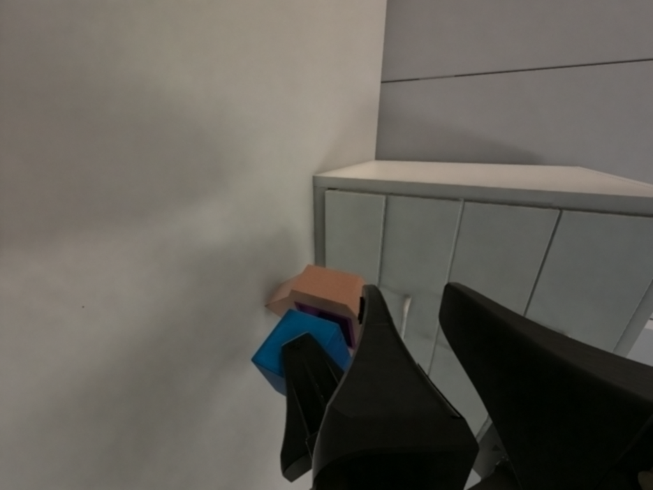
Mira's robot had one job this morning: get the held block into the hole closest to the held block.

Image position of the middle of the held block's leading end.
(321, 333)
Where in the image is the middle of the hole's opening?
(326, 326)
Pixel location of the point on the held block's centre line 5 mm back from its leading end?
(317, 338)
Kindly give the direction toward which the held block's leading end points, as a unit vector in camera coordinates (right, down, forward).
[0.49, -0.61, 0.62]
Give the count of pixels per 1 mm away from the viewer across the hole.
0.5
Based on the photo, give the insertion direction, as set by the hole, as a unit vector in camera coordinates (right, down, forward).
[0.41, -0.64, 0.65]
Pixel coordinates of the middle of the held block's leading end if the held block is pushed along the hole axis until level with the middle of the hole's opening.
(330, 314)
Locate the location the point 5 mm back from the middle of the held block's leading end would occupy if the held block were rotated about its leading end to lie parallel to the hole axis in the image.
(318, 338)
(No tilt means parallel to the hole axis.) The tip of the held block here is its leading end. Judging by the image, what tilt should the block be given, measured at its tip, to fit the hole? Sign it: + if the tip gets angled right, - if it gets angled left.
-5°
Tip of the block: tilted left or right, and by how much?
Right by 5°
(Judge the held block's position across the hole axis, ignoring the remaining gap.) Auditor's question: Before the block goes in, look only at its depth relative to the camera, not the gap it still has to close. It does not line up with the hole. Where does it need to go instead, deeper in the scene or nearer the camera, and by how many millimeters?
Deeper in the scene, 26 mm
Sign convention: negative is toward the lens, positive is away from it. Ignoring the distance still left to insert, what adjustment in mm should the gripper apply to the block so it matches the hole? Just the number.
26
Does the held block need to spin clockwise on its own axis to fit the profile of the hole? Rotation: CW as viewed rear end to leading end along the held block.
yes
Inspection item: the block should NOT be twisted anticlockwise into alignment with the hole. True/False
True
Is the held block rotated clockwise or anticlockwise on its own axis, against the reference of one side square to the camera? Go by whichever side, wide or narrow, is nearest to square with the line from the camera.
anticlockwise
